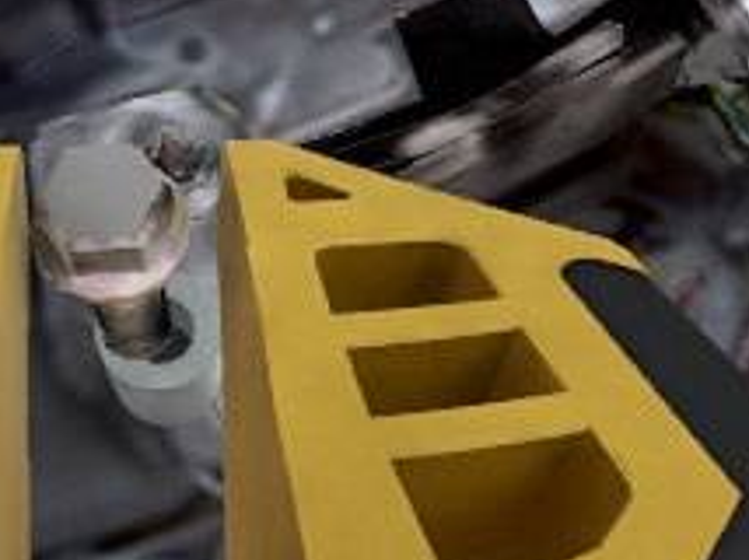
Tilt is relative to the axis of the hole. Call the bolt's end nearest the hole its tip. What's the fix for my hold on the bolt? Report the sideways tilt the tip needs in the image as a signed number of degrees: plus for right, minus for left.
-2°
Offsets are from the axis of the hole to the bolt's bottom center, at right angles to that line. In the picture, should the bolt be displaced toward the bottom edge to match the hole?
No
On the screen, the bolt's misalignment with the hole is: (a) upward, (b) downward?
(b) downward
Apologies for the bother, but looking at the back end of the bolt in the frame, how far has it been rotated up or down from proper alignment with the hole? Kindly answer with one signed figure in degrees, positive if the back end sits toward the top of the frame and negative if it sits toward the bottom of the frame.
+12°
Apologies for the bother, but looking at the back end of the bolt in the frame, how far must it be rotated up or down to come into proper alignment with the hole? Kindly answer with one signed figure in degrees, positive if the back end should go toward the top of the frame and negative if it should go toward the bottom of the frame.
-12°
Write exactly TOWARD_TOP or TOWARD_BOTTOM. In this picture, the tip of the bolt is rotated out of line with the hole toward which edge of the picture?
TOWARD_BOTTOM
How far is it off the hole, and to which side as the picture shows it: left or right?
1.4 mm to the left
